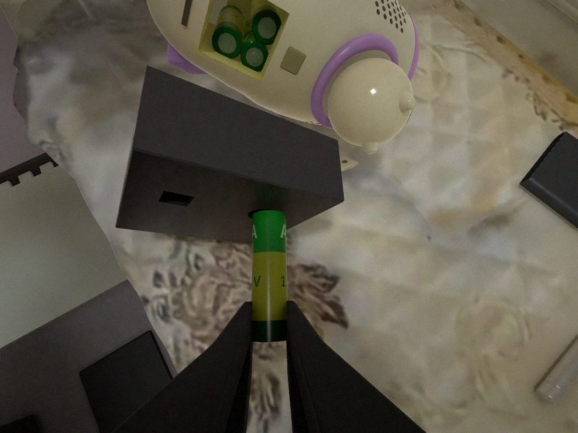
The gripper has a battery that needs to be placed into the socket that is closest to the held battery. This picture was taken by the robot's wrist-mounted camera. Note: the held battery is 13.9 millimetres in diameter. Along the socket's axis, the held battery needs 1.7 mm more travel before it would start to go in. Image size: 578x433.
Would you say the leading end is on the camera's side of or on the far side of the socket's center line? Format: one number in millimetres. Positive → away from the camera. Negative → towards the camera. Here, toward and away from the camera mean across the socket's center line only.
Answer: -8.2

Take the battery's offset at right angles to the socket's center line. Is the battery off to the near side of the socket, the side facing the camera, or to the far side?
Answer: near

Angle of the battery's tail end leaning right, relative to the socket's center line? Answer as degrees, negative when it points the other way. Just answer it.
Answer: 0

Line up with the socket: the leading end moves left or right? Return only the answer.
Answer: left

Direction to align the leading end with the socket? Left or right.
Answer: left

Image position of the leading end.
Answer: (269, 212)

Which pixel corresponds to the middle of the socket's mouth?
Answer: (265, 215)

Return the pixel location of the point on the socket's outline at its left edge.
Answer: (247, 215)

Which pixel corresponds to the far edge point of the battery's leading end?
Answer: (269, 217)

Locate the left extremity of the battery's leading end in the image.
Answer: (252, 212)

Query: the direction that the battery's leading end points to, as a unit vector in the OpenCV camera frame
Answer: [-0.02, -0.95, 0.31]

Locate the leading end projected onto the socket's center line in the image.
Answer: (265, 218)

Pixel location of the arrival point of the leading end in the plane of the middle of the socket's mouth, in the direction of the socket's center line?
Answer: (269, 208)
